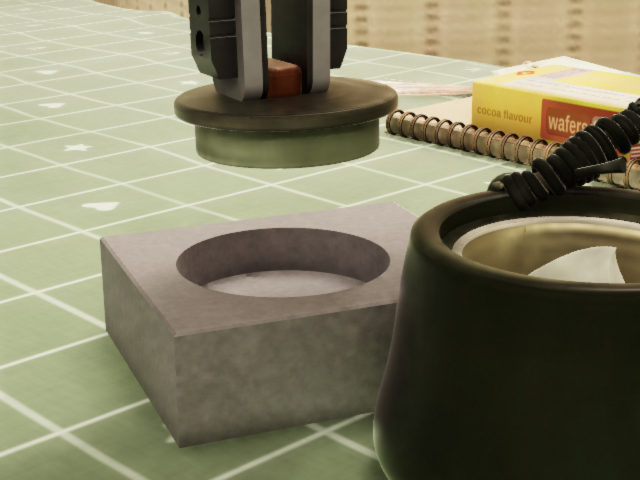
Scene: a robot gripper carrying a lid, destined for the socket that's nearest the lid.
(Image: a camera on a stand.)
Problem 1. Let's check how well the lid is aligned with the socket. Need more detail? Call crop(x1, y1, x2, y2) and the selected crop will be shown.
crop(190, 0, 560, 370)
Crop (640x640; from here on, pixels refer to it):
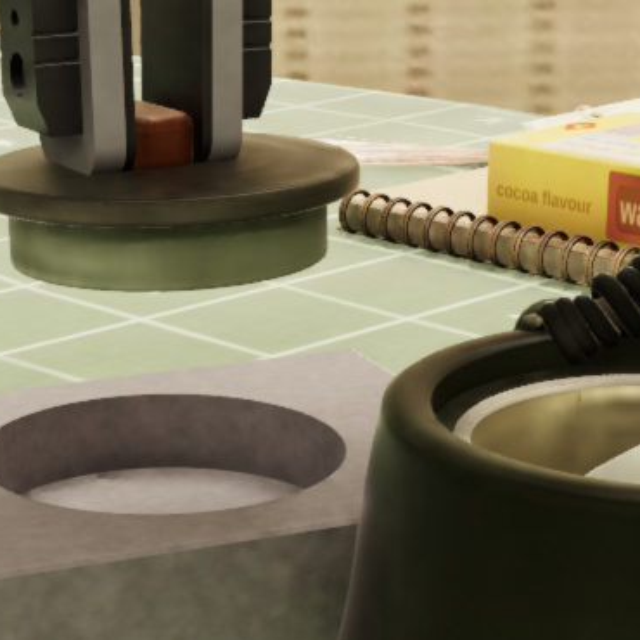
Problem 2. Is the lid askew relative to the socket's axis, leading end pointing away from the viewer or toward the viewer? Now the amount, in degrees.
1° toward
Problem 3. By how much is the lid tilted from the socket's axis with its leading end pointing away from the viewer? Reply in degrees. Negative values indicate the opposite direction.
-1
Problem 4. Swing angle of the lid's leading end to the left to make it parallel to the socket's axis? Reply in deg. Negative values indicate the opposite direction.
1
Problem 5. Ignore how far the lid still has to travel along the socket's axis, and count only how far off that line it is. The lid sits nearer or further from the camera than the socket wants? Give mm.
Nearer, 7.7 mm.
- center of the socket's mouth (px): (161, 449)
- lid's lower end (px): (169, 254)
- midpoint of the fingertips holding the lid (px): (138, 112)
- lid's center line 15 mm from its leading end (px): (165, 158)
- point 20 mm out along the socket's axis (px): (159, 331)
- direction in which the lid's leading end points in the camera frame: [0.03, 0.96, 0.29]
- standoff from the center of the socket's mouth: 34.4 mm
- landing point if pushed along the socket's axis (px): (173, 464)
